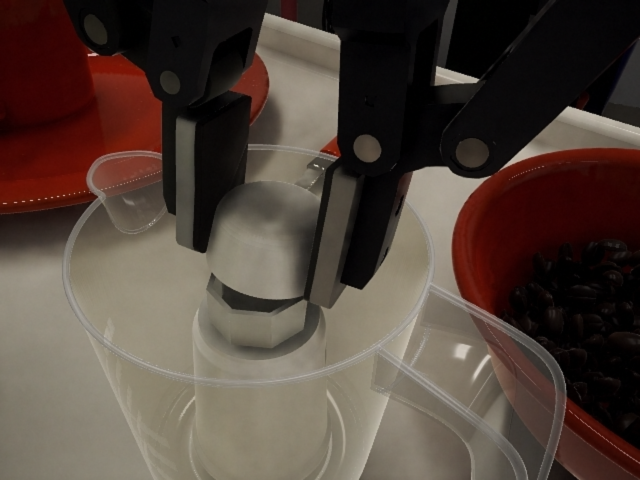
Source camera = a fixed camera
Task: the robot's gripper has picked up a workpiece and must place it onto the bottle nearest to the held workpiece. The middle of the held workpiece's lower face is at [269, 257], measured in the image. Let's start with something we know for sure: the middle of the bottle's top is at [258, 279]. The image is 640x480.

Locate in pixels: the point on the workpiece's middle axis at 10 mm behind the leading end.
[274, 225]
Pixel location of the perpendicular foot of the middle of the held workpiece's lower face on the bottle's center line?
[258, 271]
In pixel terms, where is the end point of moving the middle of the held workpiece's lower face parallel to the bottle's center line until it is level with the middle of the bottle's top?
[269, 265]
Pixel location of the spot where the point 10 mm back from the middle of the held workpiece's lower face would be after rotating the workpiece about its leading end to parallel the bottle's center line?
[269, 226]
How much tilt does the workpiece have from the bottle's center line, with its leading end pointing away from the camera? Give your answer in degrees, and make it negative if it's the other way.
-3.3
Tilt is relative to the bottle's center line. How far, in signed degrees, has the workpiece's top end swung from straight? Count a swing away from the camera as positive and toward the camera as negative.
+3.3°
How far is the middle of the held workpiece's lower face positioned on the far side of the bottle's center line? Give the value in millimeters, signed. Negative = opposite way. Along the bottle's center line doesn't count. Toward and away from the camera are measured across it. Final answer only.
5
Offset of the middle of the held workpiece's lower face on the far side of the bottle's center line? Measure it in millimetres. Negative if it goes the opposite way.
5
